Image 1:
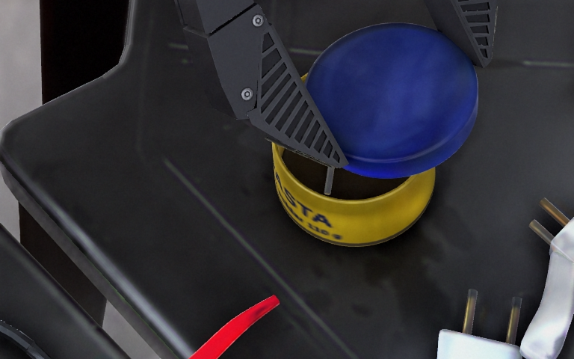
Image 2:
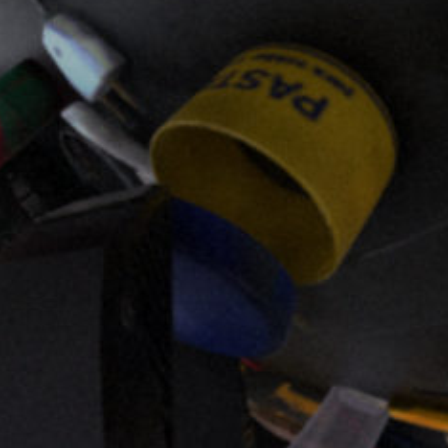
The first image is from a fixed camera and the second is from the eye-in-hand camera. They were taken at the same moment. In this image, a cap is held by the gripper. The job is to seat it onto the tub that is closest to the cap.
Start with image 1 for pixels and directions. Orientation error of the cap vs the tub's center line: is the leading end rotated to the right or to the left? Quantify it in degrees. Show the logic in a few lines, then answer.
Leading end at [393, 111]
10 mm back along its center line: [390, 95]
If it were straight, that would be at [393, 98]
The difference has a component of 3.4 px to the left
At about 2.54 px/mm, that's 3.4 / 2.54 = 1.3 mm
Its rear end leans asin(1.3 / 10) = 7° that way, so its leading end points to the right
=> right, 7°
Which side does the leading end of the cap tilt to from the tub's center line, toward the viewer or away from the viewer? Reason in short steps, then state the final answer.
Leading end at [393, 111]
10 mm back along its center line: [390, 95]
If it were straight, that would be at [393, 98]
The difference has a component of 3.1 px away from the viewer
At about 2.21 px/mm, that's 3.1 / 2.21 = 1.4 mm
Its rear end leans asin(1.4 / 10) = 8° that way, so its leading end points toward the viewer
=> toward
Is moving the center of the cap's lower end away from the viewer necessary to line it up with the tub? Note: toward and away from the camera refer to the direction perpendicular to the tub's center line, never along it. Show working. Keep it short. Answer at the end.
Image 1: leading end at [393, 111], tub at [352, 130]
Image 2: leading end at [192, 266], tub at [235, 213]
Let g be the gap along the axis, d the offset away from image 1's camera, and s the offset to the right in image 1
s ≈ 16.4 mm
In image 1 it looks 7.6 mm out along the axis: 0.48 g + 0.88 d - 0.02 s = 7.6
In image 2 it looks 20.6 mm out along the axis: 0.89 g + 0.03 d + 0.45 s = 20.6
Solving: g = 14.8 mm, d = 0.9 mm
=> no
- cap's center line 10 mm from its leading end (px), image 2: [177, 292]
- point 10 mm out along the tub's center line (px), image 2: [215, 239]
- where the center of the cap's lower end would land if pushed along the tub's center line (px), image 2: [220, 231]
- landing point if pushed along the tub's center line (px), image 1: [392, 128]
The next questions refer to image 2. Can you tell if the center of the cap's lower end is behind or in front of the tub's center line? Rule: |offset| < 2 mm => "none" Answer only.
behind
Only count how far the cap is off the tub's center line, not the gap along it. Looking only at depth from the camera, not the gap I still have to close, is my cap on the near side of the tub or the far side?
It's on the far side.
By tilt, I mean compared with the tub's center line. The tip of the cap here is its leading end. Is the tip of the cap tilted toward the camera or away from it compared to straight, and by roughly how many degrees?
Away from the camera, 7°
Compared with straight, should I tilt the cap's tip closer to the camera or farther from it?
Closer to the camera.
